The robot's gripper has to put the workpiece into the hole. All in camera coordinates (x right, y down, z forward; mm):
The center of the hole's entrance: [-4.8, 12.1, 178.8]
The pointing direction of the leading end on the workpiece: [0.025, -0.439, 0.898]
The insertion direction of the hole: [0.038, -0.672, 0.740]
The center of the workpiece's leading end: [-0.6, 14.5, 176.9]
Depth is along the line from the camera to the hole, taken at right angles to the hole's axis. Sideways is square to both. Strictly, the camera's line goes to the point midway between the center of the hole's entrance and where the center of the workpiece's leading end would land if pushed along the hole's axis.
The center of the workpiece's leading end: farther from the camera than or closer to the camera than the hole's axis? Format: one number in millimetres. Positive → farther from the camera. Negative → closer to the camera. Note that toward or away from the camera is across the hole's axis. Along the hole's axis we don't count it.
+0.2
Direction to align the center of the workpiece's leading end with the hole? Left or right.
left
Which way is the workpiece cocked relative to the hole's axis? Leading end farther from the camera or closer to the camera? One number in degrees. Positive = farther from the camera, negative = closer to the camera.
+16
